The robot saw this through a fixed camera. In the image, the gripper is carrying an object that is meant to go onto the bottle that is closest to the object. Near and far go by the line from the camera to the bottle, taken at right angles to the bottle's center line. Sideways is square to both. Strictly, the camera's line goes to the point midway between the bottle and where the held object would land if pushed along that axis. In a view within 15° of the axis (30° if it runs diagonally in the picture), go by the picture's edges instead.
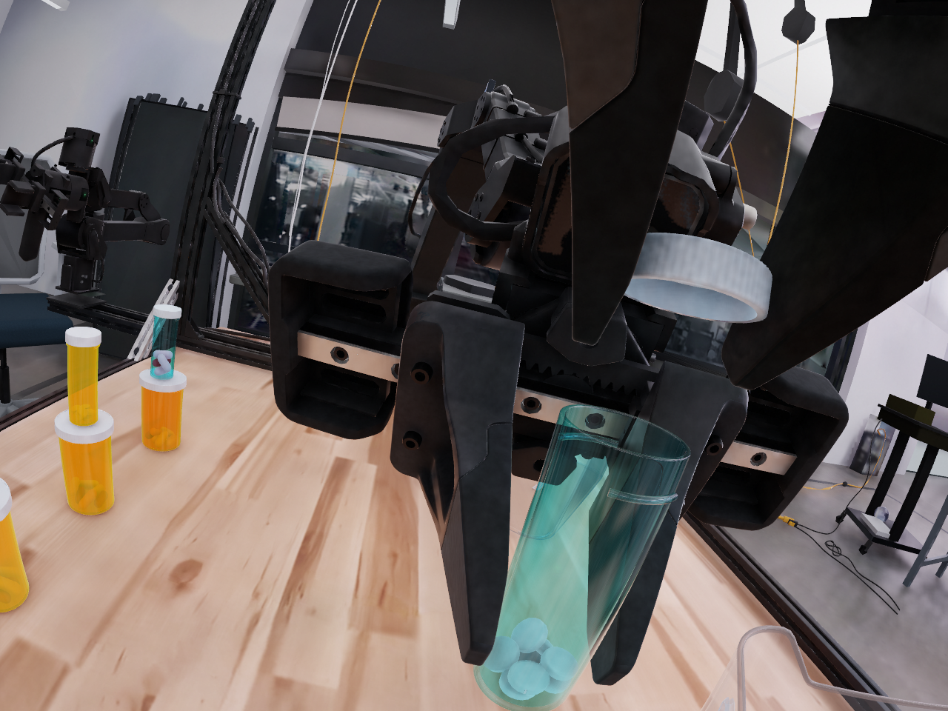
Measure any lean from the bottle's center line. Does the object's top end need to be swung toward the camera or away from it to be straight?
The top end needs to be swung toward the camera.

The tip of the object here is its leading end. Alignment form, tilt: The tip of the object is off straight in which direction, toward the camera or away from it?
The tip is off straight by 9° toward the camera.

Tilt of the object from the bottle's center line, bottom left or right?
right

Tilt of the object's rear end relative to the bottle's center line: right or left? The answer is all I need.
left

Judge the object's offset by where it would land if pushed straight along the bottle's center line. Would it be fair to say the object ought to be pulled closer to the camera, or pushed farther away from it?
pulled

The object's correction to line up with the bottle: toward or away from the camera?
Toward

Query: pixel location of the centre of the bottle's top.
[626, 428]

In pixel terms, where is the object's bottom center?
[687, 301]

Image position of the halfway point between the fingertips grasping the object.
[663, 358]

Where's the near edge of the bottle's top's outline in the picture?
[618, 447]

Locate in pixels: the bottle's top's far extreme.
[633, 414]

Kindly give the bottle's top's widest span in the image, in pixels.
139 px

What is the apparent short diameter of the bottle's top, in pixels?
35 px

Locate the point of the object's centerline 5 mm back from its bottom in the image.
[693, 271]

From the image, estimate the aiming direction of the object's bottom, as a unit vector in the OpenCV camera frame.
[-0.24, 0.97, 0.01]

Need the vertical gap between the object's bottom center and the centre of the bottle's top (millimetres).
22.4 mm

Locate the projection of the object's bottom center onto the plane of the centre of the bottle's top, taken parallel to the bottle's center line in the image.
[646, 432]

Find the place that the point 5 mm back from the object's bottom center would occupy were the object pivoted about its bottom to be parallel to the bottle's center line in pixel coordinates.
[695, 271]
